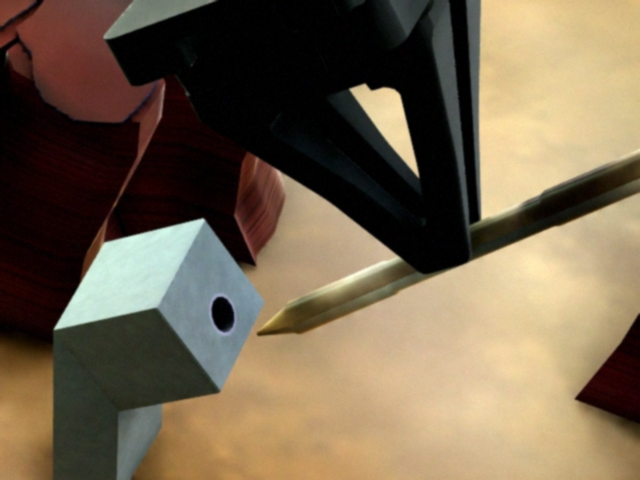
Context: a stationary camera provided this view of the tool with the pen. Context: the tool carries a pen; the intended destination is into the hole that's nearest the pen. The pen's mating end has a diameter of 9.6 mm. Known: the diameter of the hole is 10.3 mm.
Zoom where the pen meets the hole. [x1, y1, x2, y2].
[170, 240, 380, 450]
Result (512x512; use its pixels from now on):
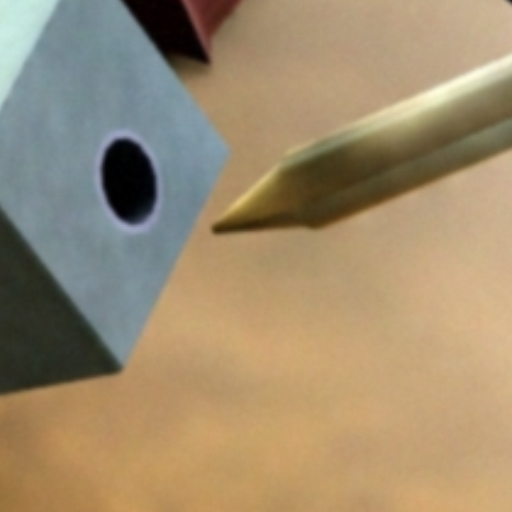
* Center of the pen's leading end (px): x=214, y=229
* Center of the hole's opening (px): x=129, y=181
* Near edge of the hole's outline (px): x=102, y=186
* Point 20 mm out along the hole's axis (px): x=265, y=152
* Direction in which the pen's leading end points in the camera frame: [-0.79, 0.35, 0.50]
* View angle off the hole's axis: 52°
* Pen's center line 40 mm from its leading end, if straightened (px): x=502, y=171
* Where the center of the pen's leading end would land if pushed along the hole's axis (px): x=110, y=250

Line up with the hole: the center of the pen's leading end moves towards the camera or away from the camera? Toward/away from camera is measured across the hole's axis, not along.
Away

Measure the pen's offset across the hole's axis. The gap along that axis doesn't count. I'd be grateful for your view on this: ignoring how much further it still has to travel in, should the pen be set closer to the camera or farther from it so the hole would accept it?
farther

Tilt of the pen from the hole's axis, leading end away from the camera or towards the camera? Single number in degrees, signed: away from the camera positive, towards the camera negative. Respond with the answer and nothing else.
-4

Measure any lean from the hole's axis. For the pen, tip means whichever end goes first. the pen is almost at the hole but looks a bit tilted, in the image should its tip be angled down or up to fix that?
its tip should be angled up.

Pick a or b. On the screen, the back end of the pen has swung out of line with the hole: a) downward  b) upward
b
